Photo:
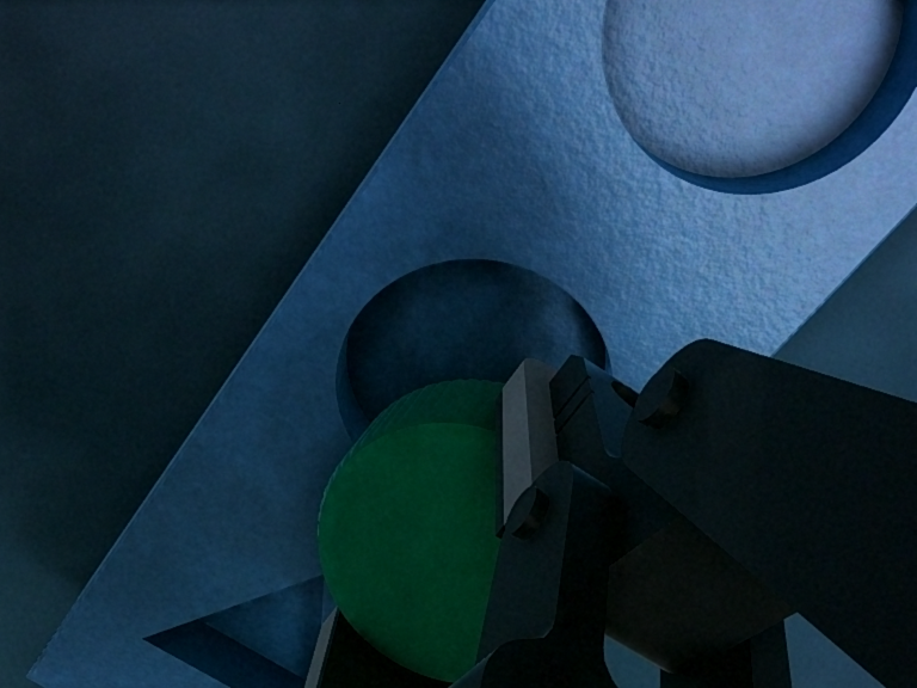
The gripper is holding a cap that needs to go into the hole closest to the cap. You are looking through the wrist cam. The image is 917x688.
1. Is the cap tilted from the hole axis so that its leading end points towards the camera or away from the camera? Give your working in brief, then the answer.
Leading end at (477,506)
10 mm back along its center line: (464,537)
If it were straight, that would be at (476,545)
The difference has a component of 6.6 px towards the camera
At about 5.75 px/mm, that's 6.6 / 5.75 = 1.1 mm
Its tail end leans asin(1.1 / 10) = 6° that way, so its leading end points away from the camera
Final answer: away

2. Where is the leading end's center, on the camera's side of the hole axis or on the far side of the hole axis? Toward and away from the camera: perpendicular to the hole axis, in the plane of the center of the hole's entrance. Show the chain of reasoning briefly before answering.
Leading end at (477,506), hole at (473,391)
Gap along the axis ≈ 6.1 mm
Pushed straight in, it lands at (478,485)
Its miss has a component of 93.6 px away from the camera
Scale that way ≈ 5.56 px/mm
Offset = 93.6 / 5.56 = 16.8 mm
Final answer: far side

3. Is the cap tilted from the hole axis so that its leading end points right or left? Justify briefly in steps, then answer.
Leading end at (477,506)
10 mm back along its center line: (464,537)
If it were straight, that would be at (476,545)
The difference has a component of 11.9 px left
At about 6.9 px/mm, that's 11.9 / 6.9 = 1.7 mm
Its tail end leans asin(1.7 / 10) = 10° that way, so its leading end points right
Final answer: right

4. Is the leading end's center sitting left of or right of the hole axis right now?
right

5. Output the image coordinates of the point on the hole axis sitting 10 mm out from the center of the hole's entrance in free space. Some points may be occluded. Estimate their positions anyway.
(471,422)

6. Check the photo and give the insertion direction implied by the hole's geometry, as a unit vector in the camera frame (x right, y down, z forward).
[0.04, -0.39, 0.92]

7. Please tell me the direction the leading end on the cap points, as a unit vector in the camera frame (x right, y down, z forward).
[0.21, -0.27, 0.94]

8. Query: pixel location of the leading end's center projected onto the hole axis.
(472,409)
